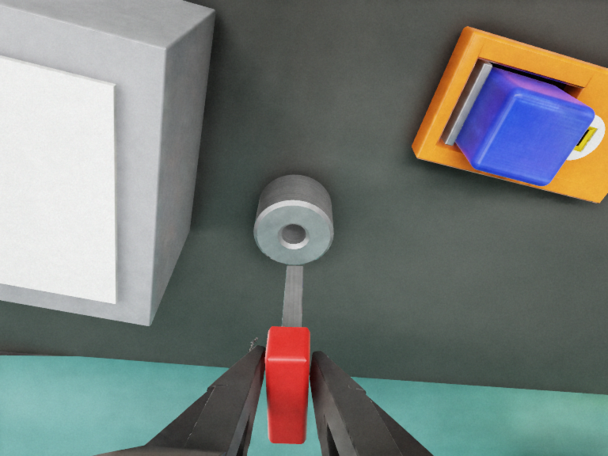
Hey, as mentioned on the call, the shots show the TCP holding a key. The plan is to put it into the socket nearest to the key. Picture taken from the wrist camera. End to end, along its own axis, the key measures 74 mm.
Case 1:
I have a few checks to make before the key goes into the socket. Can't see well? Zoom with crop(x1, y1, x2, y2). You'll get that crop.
crop(230, 200, 380, 350)
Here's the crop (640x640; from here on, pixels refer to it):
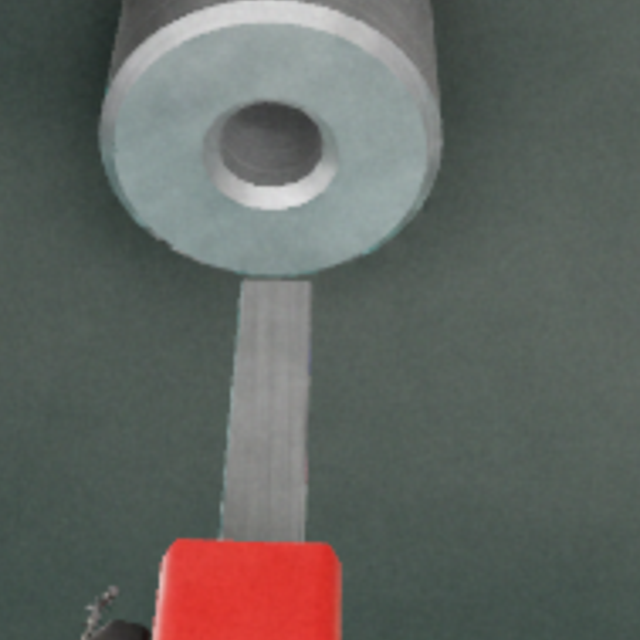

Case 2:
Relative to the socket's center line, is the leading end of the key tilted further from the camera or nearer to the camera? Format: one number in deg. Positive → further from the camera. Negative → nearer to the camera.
4

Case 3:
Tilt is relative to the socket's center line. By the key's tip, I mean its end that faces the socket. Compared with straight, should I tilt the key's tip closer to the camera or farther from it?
Closer to the camera.

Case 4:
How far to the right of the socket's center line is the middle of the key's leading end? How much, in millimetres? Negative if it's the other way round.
1.7

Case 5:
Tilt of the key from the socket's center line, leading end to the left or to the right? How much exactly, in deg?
Right, 1°

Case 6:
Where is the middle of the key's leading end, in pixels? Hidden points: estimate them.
(276, 305)

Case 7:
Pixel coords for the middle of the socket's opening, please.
(270, 154)

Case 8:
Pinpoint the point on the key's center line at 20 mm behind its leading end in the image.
(269, 423)

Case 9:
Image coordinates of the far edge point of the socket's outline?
(267, 205)

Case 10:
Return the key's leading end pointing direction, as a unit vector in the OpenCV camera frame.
[0.02, -0.52, 0.85]

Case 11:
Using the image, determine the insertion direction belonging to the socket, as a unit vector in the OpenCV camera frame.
[0.01, -0.58, 0.82]

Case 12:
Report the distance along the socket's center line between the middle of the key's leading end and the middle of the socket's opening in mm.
29.3 mm

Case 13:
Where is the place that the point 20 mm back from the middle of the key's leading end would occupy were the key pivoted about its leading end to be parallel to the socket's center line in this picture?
(270, 432)

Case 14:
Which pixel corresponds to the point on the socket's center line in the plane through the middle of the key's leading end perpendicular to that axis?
(261, 307)

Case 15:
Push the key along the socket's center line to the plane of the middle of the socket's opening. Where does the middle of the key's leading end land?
(283, 152)
